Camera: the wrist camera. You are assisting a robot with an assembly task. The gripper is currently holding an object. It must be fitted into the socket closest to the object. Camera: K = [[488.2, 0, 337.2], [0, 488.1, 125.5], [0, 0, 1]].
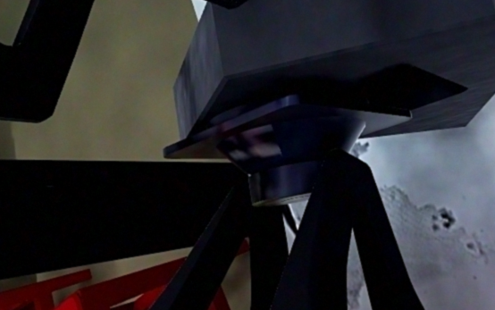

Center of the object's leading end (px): x=288, y=114
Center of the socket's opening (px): x=363, y=106
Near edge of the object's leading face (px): x=275, y=92
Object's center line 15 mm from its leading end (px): x=296, y=164
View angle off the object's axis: 76°
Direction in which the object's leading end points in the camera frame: [-0.18, -0.96, 0.20]
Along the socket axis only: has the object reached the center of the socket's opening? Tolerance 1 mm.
Yes
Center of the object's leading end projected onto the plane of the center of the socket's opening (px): x=288, y=112
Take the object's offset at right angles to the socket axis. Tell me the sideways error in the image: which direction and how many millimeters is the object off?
Left, 22.8 mm
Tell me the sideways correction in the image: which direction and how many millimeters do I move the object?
Right, 22.8 mm
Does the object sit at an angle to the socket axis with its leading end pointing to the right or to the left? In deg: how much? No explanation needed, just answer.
Right, 2°
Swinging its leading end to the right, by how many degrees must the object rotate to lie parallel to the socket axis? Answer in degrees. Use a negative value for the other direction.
-2
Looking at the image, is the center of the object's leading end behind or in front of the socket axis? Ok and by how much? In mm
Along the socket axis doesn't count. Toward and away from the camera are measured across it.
In front, 12.8 mm
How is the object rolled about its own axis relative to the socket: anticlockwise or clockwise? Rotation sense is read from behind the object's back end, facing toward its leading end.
Anticlockwise
